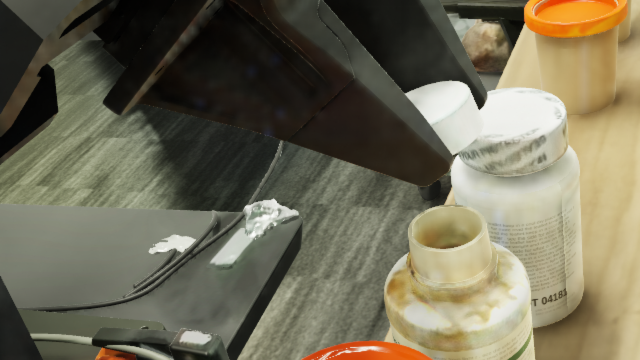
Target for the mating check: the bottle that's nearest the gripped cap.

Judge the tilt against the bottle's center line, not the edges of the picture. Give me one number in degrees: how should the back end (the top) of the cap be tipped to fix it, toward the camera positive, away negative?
+5.9°

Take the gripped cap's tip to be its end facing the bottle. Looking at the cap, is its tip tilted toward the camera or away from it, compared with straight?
toward

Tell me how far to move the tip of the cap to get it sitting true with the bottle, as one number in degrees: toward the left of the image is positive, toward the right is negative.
12.8°

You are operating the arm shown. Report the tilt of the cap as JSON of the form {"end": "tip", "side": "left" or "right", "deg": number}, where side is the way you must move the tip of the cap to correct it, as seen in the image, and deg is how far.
{"end": "tip", "side": "left", "deg": 12.8}
